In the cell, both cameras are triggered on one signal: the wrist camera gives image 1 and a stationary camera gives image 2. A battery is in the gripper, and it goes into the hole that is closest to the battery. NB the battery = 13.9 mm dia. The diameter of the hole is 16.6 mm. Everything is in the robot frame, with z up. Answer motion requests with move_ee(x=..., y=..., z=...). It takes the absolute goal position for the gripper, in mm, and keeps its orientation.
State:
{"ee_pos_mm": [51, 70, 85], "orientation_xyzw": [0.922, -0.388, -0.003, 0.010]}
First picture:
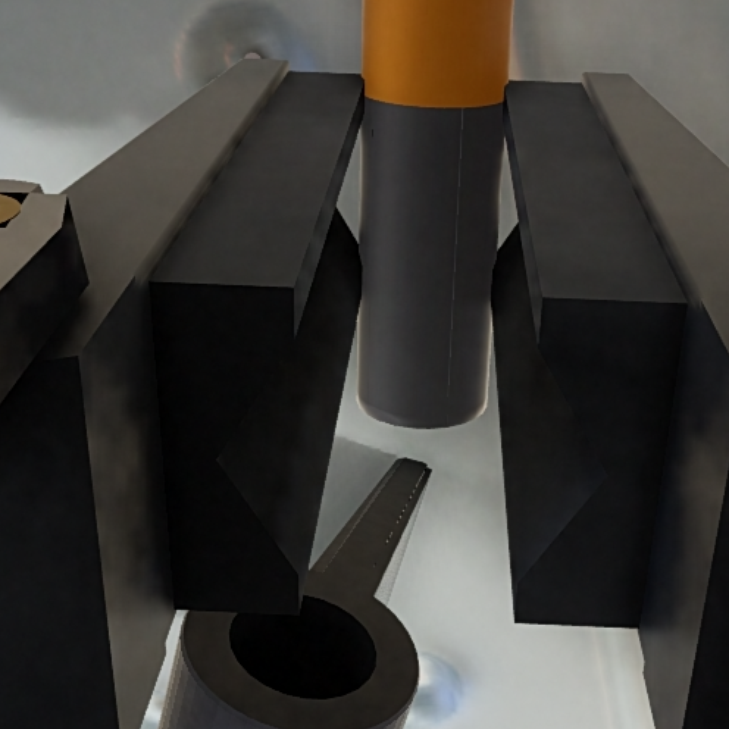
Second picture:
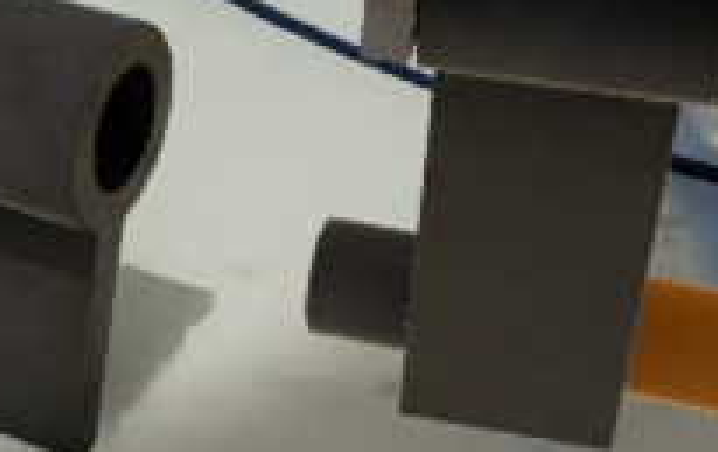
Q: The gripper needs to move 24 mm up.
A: move_ee(x=51, y=70, z=109)
